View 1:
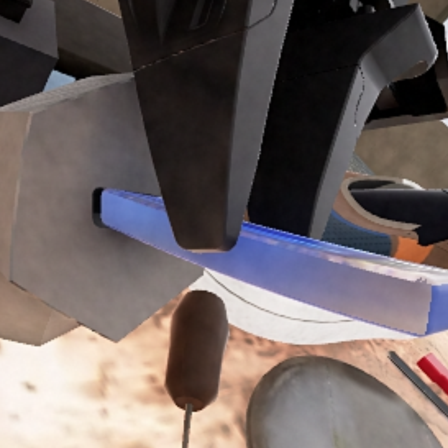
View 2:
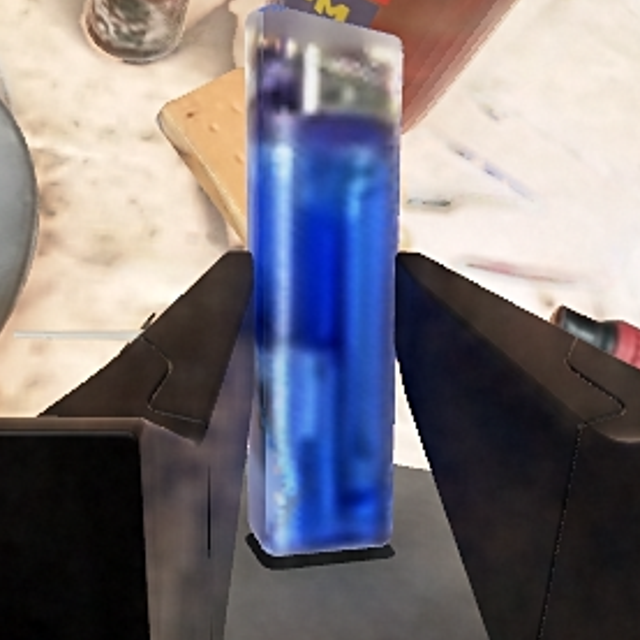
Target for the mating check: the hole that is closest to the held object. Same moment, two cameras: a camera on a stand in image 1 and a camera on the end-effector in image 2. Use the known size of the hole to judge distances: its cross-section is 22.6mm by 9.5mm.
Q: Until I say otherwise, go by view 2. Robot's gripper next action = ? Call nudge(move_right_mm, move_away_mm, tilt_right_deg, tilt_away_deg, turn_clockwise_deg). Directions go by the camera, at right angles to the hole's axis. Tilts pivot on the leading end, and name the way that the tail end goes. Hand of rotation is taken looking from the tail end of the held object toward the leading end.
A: nudge(0.0, 0.5, 2, 0, -2)
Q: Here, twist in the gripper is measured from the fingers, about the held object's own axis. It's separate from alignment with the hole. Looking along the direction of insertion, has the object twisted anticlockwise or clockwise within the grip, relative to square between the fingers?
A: anticlockwise
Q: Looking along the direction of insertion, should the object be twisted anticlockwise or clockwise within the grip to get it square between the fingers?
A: clockwise
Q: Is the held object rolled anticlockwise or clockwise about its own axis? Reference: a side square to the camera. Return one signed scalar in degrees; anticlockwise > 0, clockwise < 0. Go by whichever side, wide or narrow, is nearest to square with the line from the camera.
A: 16
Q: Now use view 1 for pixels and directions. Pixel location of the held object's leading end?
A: (131, 209)
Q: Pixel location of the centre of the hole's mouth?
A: (128, 210)
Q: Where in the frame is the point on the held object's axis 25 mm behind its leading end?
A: (196, 232)
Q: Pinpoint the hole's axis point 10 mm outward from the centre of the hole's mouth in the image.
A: (150, 218)
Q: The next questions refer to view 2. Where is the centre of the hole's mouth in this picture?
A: (319, 545)
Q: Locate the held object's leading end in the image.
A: (319, 539)
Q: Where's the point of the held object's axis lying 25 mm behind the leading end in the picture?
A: (320, 384)
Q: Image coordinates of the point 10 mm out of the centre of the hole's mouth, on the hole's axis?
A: (321, 484)
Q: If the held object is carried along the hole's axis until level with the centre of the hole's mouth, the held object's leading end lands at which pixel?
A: (319, 547)
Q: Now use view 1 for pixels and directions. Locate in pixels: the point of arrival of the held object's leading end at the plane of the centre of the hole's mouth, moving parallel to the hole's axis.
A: (129, 208)
